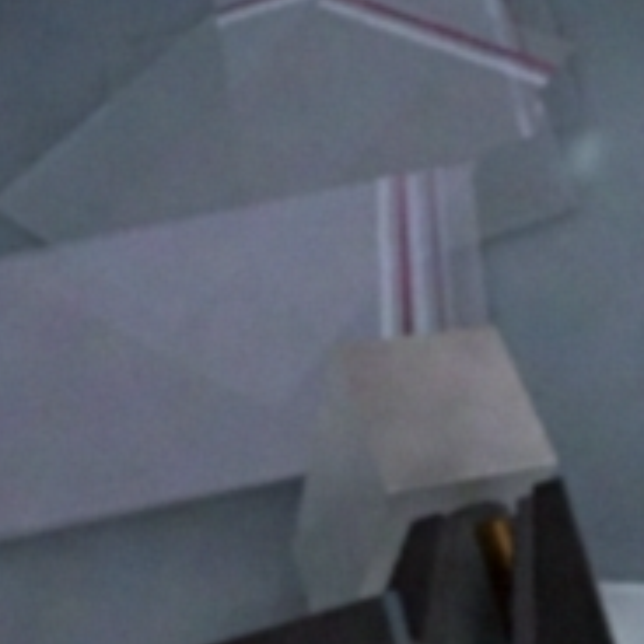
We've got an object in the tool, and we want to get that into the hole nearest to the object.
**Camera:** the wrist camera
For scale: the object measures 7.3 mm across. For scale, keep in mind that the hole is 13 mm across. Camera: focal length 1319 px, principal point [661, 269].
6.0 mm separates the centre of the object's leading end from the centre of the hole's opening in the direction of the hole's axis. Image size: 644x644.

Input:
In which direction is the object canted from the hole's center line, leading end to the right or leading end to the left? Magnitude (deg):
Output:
0°
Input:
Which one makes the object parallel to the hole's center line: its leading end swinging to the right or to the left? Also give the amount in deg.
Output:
0°
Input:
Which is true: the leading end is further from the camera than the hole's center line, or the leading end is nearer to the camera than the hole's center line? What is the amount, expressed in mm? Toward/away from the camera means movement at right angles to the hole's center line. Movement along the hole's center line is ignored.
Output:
Nearer, 8 mm
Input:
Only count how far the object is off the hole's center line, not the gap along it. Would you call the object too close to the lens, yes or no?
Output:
Yes
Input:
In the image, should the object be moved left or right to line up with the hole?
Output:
Left
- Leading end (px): [487, 530]
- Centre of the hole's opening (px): [469, 528]
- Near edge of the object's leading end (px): [482, 518]
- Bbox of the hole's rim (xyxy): [426, 500, 511, 555]
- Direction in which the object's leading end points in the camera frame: [-0.40, -0.71, 0.58]
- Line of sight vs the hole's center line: 60°
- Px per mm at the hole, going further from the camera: 3.4
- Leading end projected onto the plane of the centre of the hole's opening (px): [473, 496]
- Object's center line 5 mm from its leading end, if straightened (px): [499, 560]
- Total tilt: 1°
